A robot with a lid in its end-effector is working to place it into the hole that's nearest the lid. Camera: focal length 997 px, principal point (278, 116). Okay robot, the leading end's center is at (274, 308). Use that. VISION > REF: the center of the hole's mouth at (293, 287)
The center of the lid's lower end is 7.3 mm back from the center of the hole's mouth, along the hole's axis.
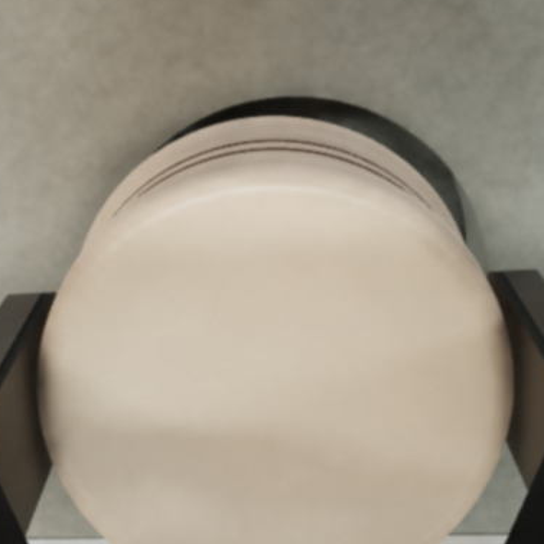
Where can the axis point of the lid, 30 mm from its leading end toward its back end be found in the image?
(276, 402)
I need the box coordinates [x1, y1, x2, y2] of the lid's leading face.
[74, 114, 472, 485]
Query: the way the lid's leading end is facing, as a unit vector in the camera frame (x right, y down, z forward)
[-0.01, -0.23, 0.97]
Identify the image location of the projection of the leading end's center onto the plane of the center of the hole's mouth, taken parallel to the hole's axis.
(273, 291)
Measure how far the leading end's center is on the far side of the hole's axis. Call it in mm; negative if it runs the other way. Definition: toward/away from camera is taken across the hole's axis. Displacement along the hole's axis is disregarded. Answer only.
0.4
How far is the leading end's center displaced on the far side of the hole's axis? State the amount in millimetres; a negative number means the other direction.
0.4
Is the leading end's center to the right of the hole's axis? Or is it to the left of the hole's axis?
left
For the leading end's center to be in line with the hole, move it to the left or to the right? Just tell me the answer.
right
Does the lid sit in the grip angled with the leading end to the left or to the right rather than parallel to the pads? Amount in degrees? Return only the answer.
0 deg
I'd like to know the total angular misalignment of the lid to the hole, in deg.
1 deg
